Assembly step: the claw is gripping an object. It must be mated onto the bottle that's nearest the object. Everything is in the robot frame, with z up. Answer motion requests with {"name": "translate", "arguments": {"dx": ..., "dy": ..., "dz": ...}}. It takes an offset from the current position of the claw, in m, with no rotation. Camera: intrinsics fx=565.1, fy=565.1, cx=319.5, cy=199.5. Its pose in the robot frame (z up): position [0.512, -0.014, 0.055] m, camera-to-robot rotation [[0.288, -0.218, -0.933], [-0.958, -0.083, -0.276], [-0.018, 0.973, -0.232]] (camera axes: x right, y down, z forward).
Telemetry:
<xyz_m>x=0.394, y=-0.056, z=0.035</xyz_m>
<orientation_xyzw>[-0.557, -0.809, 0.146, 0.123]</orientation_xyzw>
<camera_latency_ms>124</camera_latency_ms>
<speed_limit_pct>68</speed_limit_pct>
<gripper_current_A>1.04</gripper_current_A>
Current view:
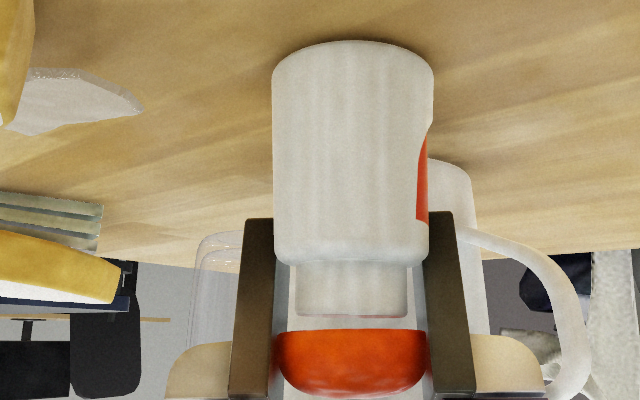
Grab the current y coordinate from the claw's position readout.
-0.056 m

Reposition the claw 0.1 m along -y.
{"name": "translate", "arguments": {"dx": 0.000, "dy": -0.100, "dz": 0.000}}

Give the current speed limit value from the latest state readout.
68%
